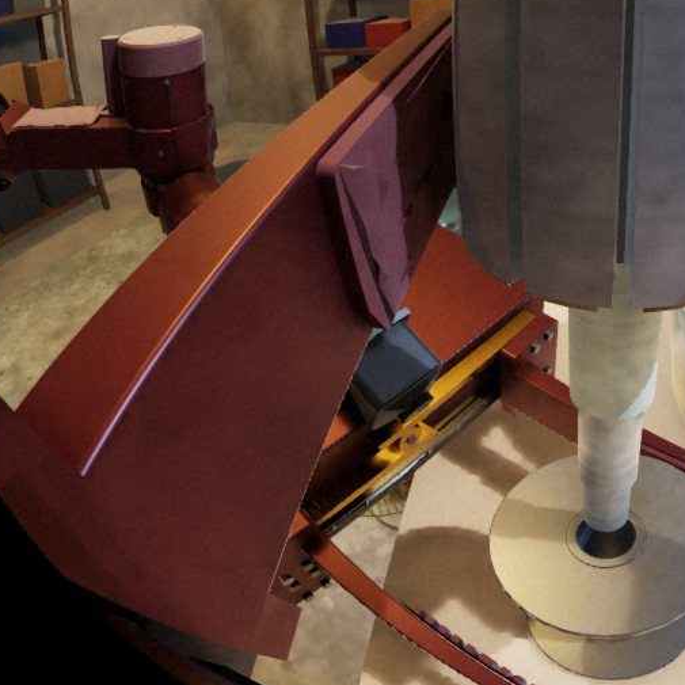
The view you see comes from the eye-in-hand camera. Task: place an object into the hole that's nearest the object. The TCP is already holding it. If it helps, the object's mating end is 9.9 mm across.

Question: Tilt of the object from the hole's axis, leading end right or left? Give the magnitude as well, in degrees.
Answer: left, 3.7 deg
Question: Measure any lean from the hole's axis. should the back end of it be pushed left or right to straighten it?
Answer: left
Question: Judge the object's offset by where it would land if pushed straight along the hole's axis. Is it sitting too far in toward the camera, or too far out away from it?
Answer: Too far out away from it
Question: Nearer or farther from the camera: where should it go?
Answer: nearer
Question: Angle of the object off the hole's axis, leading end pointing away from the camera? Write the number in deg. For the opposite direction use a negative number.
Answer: -3.0
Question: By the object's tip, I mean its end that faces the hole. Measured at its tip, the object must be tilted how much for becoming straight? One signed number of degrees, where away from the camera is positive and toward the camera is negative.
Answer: +3.0°
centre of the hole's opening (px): (605, 534)
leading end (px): (605, 516)
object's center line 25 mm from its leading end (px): (608, 456)
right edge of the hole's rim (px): (635, 532)
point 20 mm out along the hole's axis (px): (602, 496)
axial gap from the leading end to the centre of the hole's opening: 6.2 mm
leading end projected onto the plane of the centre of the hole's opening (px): (606, 527)
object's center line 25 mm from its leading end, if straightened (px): (600, 461)
